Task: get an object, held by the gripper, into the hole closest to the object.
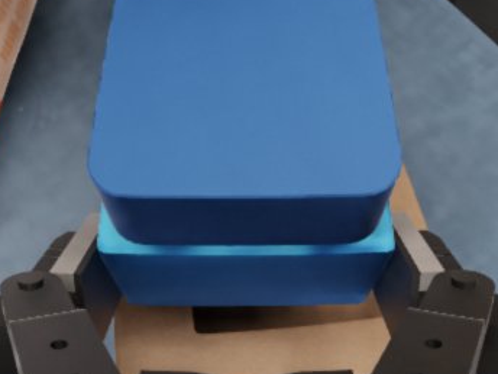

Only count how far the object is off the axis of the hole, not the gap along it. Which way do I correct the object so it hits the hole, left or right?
right
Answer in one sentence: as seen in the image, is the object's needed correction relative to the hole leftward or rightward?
Its needed correction is rightward.
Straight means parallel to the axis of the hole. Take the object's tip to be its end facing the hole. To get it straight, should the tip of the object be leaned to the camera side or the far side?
Lean it 11° to the camera side.
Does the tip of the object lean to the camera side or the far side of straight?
It leans to the far side, by 11°.
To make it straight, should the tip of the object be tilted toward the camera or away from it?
The tip should be tilted 11° toward the camera.
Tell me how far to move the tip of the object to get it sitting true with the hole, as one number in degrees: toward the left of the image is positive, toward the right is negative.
6°
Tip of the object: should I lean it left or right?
Left.
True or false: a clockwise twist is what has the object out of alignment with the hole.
True
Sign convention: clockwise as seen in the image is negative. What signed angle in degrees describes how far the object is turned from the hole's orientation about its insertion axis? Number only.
-8
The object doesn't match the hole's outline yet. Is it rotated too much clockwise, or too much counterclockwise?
It's rotated too much clockwise.
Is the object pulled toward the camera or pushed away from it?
pulled
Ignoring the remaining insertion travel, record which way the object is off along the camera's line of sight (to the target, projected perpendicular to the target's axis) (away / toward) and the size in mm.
Toward, 4.5 mm
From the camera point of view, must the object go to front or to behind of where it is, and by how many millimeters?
To behind, 4.5 mm
